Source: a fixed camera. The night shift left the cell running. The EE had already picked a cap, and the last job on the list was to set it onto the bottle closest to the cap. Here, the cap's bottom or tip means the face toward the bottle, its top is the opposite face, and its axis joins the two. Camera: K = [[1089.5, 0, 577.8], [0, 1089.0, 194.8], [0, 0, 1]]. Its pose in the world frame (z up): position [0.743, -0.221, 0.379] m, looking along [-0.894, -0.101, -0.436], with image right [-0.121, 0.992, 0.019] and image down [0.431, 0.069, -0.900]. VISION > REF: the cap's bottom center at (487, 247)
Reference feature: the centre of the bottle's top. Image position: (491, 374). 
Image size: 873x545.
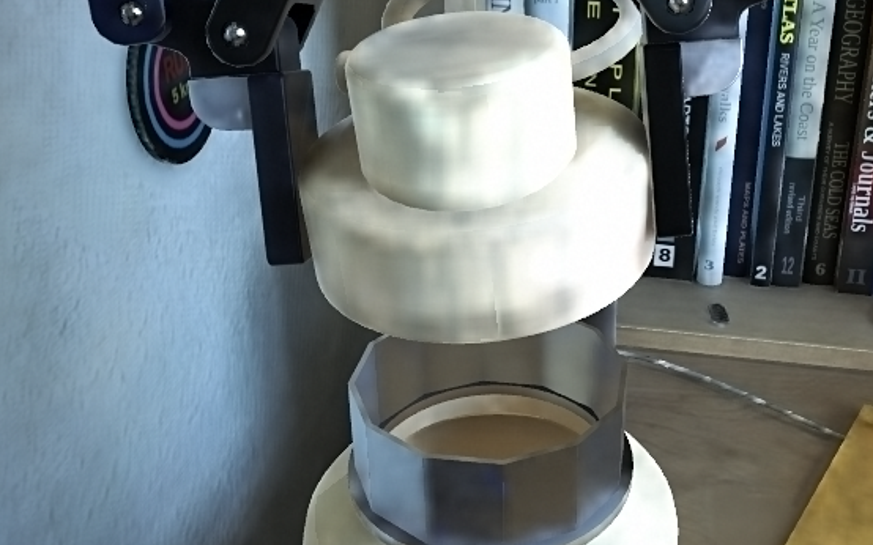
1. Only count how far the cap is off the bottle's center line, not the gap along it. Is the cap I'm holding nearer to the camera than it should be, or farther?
It's nearer than it should be.
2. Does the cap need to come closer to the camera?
No.
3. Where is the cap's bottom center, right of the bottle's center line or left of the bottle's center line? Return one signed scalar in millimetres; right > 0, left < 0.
-0.3
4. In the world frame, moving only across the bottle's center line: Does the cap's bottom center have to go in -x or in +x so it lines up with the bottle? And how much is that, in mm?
-x, 5.7 mm
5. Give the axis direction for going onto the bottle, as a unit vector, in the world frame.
[0.00, 0.00, -1.00]
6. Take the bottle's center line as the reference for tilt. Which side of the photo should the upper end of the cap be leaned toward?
The right.
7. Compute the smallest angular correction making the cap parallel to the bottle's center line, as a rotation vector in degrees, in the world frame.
[-4, -3, 0]
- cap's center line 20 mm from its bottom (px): (477, 162)
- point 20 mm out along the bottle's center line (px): (489, 299)
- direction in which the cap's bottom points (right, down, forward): [0.06, 0.88, 0.47]
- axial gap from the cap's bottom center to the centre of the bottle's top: 36.1 mm
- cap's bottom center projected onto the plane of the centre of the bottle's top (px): (490, 389)
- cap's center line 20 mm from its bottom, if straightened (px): (485, 160)
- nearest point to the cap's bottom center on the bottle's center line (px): (488, 234)
